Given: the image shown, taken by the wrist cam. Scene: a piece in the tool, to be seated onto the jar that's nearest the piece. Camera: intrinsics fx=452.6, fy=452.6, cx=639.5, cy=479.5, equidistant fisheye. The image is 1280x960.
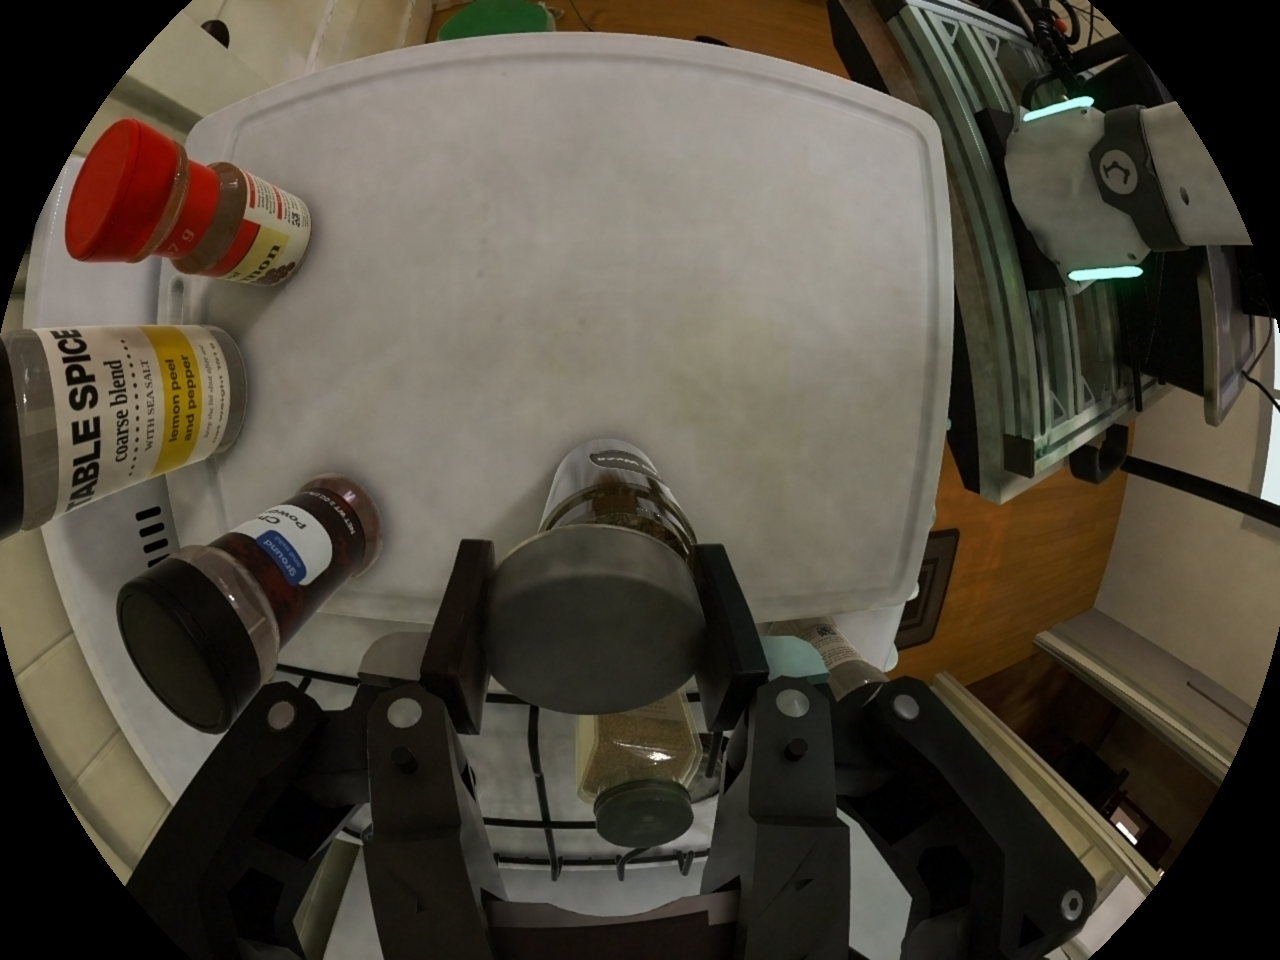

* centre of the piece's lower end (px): (592, 609)
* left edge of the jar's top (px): (536, 592)
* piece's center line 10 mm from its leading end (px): (593, 644)
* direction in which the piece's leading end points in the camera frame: [-0.10, -0.49, 0.86]
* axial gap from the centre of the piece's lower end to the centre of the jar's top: 10 mm
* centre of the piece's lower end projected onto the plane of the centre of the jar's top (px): (591, 587)
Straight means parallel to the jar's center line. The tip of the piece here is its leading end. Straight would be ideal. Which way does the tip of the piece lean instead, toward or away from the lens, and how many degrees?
Toward the lens, 15.6°
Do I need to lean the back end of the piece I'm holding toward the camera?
Yes.
